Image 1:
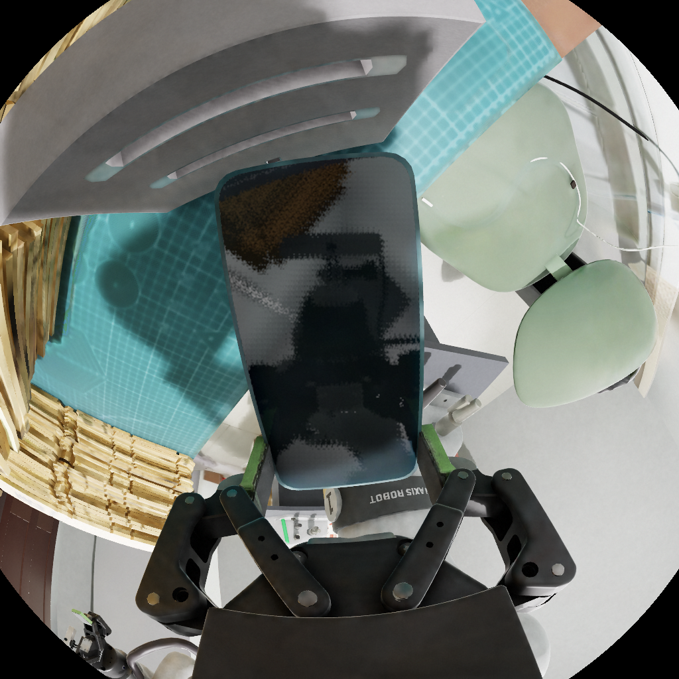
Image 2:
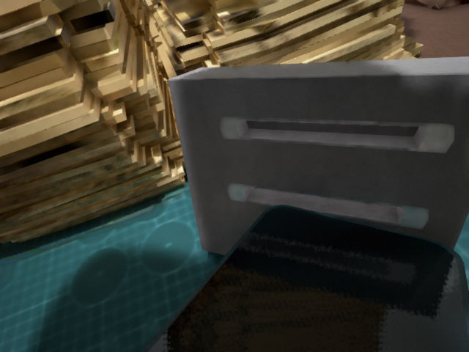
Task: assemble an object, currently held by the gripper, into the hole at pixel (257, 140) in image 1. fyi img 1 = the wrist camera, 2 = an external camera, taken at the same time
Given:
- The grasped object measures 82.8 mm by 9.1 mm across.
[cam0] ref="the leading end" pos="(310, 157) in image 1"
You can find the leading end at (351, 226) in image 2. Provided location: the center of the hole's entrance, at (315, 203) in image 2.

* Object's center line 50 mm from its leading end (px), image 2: (322, 307)
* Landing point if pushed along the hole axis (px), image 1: (301, 127)
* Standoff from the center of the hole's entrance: 14.6 mm
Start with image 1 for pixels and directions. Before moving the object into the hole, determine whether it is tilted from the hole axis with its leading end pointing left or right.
Right
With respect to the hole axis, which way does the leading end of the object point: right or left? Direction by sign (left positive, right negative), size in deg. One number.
-9.2
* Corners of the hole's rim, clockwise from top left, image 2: (242, 185), (406, 207), (401, 224), (243, 200)
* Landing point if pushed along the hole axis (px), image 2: (352, 208)
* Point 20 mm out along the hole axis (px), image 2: (309, 226)
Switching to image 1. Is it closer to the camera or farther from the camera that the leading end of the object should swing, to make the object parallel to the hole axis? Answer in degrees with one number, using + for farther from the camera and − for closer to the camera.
-3.2
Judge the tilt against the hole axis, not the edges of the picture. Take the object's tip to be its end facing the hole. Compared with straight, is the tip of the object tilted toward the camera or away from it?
The tip is tilted 3.2° away from the camera.
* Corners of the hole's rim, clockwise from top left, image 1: (164, 177), (358, 110), (355, 118), (175, 179)
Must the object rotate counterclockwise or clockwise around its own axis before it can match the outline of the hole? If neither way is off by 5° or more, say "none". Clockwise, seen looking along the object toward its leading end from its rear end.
none
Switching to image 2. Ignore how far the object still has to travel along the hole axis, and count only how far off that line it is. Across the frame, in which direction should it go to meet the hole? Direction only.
left
